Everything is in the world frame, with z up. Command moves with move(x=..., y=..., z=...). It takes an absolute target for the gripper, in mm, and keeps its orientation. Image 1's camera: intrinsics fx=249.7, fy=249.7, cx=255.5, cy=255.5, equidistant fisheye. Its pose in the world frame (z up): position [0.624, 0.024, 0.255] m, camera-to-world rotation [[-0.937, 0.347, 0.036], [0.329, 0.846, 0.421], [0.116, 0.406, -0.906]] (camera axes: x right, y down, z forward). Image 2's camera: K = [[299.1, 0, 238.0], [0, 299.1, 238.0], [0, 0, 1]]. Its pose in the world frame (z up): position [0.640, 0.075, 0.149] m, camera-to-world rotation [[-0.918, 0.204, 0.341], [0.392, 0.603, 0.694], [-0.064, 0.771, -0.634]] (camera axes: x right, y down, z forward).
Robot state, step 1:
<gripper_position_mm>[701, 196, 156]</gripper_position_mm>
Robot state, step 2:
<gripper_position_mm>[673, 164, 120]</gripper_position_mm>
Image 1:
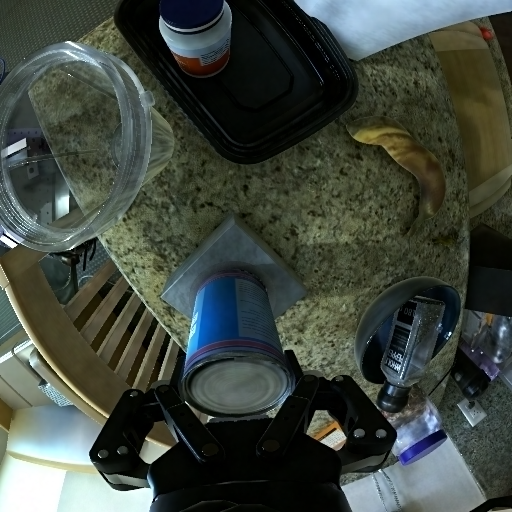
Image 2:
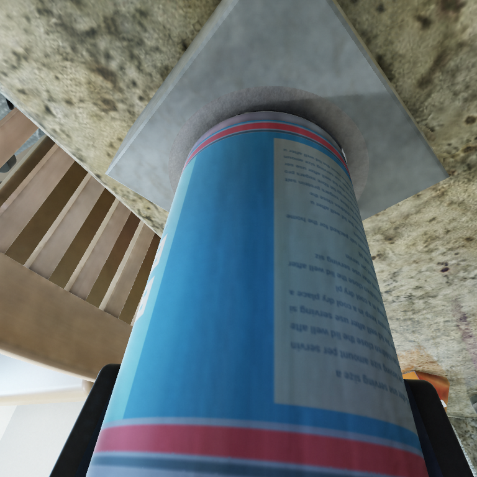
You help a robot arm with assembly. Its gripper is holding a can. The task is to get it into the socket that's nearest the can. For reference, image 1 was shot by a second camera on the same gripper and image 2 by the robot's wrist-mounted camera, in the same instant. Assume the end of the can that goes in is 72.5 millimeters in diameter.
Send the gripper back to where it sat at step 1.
move(x=701, y=196, z=156)
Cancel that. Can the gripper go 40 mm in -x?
move(x=633, y=164, z=120)
